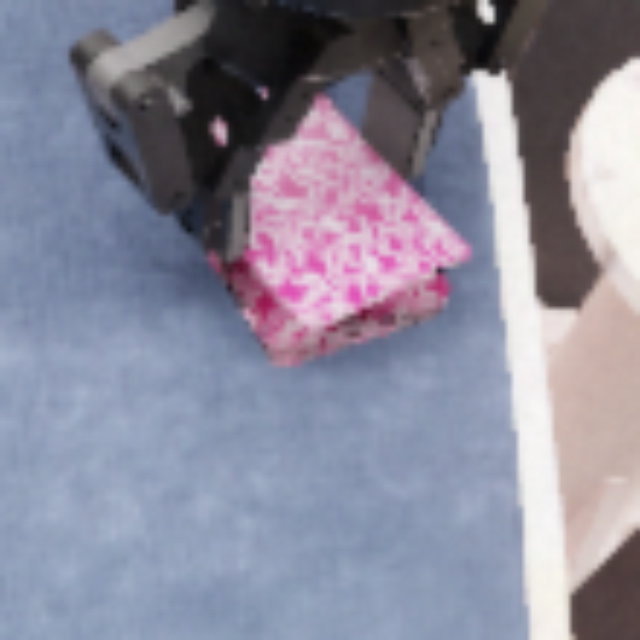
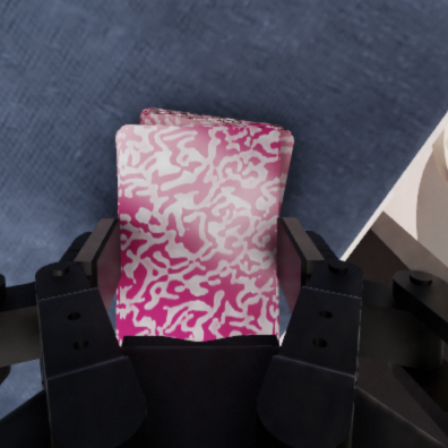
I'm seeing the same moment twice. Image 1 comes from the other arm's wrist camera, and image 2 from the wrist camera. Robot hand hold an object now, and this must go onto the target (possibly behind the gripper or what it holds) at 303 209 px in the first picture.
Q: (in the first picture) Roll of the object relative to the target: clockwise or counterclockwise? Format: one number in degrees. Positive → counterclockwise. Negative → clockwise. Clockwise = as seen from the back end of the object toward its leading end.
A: 10
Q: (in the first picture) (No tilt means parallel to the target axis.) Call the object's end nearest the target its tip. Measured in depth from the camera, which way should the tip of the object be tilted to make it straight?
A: Away from the camera
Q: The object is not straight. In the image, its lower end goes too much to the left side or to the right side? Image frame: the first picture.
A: right
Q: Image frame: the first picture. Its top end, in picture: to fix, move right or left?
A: right
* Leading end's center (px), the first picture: [306, 200]
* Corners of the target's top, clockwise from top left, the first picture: [151, 135], [323, 86], [456, 294], [281, 347]
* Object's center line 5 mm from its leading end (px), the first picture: [306, 191]
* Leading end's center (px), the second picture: [201, 240]
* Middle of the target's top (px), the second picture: [201, 231]
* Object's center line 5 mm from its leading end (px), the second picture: [201, 245]
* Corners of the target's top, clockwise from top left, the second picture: [140, 111], [296, 133], [255, 339], [114, 322]
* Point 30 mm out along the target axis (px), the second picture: [204, 274]
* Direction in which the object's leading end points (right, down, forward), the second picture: [-0.01, -0.06, 1.00]
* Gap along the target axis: 0.62 cm
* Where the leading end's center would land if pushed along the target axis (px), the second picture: [200, 233]
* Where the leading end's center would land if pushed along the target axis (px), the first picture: [303, 211]
